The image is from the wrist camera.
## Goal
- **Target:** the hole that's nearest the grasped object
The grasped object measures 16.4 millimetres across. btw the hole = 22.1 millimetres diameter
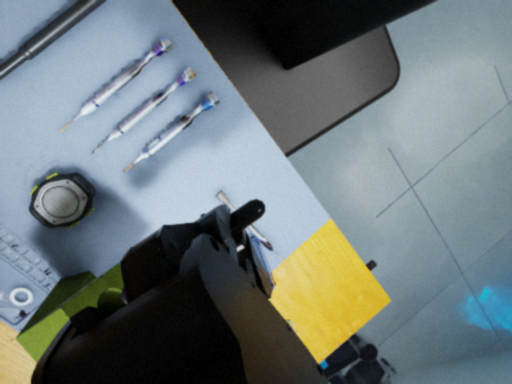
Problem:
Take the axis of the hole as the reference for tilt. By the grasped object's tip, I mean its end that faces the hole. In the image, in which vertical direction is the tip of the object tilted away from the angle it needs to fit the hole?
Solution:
Down
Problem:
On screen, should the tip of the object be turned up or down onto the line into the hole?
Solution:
up
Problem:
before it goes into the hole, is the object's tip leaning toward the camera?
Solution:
yes
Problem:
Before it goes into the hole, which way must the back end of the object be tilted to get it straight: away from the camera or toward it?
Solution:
The back end must be tilted 21.8° toward the camera.
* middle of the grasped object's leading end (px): [125, 298]
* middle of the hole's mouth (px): [113, 304]
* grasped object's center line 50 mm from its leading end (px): [189, 253]
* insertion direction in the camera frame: [-0.77, 0.50, 0.40]
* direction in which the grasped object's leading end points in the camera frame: [-0.82, 0.57, 0.03]
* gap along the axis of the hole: 12 mm
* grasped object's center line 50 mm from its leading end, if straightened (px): [177, 266]
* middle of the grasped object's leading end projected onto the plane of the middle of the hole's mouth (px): [113, 305]
